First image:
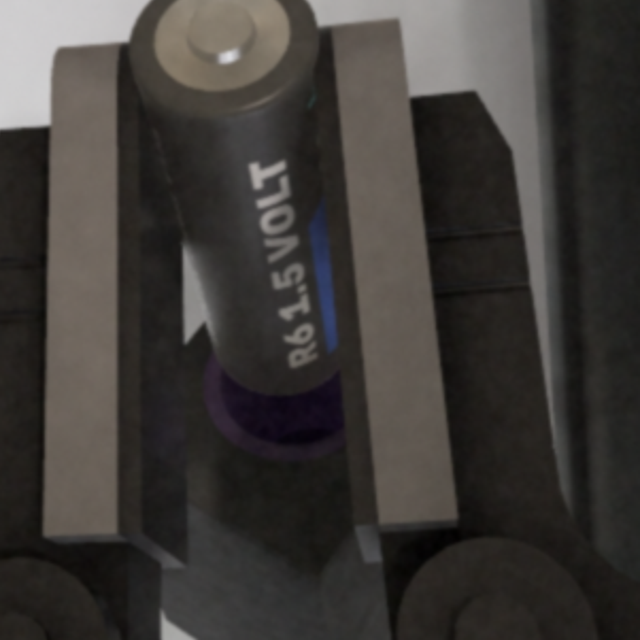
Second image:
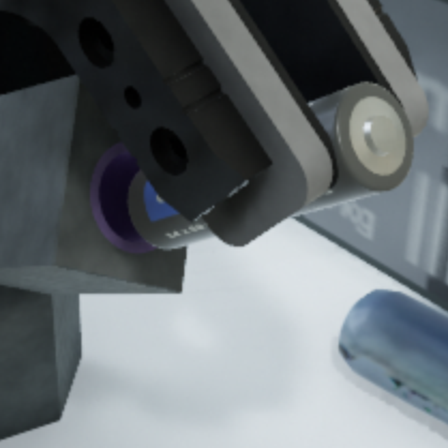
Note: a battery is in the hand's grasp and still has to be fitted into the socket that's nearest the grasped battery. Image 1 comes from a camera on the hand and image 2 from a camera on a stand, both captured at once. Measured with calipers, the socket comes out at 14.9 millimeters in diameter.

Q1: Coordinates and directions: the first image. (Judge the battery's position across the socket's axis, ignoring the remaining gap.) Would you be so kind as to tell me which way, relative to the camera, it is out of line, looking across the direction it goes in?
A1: Away from the camera

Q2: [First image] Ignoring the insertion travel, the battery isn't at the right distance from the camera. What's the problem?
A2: It's too far from the camera.

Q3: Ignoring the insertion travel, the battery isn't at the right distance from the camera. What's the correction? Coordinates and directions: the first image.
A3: Bring it closer to the camera.

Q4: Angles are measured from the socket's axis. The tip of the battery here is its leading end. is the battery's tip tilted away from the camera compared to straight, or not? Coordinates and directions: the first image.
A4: yes

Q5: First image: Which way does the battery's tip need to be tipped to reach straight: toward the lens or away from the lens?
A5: Toward the lens, by 8°.

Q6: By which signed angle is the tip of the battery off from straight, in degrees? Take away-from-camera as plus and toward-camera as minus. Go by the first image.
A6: +8°
